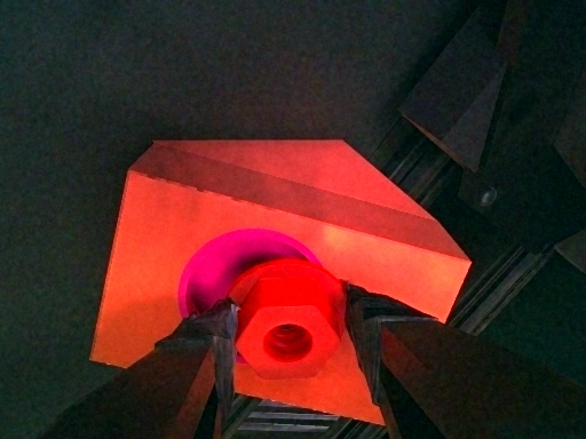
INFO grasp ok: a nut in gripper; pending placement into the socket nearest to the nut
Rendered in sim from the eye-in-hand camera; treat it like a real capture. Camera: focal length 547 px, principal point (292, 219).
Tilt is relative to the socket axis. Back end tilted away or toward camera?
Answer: away

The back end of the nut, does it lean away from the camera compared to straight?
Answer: Yes
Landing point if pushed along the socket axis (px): (285, 304)
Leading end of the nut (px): (285, 310)
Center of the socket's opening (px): (254, 299)

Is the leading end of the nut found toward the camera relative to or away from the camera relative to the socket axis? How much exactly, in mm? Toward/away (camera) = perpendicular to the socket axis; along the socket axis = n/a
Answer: 1 mm away

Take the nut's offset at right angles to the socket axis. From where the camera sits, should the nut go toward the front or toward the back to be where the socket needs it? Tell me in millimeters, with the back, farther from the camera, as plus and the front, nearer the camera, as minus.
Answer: -1 mm
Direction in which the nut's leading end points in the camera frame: [-0.05, -0.48, 0.88]
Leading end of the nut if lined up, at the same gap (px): (254, 305)

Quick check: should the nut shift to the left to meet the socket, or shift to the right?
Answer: It should shift to the left.
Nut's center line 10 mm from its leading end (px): (287, 334)
